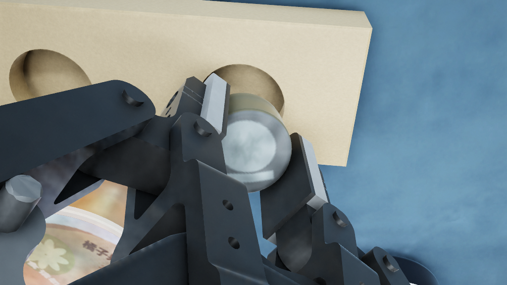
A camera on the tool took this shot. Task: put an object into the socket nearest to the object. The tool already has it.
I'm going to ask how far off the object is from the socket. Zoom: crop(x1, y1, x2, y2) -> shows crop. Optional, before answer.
crop(130, 30, 340, 240)
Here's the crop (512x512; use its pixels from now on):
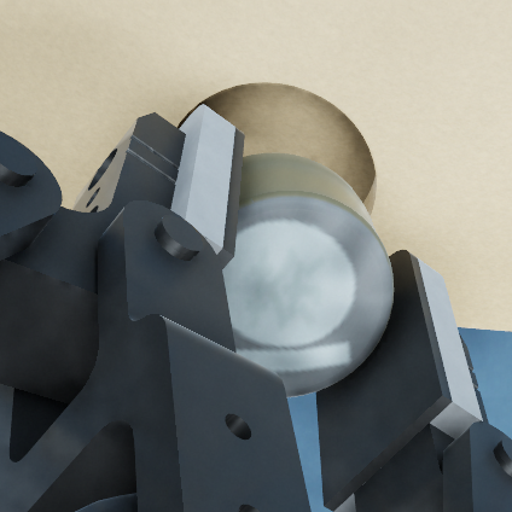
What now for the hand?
Tilt the object's rear end 11° left and 13° farther from the camera, pivoting on its leading end. Move the object 2.4 mm left. Then push it straight in.
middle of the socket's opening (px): [269, 183]
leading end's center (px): [269, 254]
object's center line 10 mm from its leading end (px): [279, 279]
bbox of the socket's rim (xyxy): [163, 83, 376, 275]
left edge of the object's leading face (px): [164, 238]
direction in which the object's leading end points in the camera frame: [-0.16, -0.36, 0.92]
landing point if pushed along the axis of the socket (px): [283, 187]
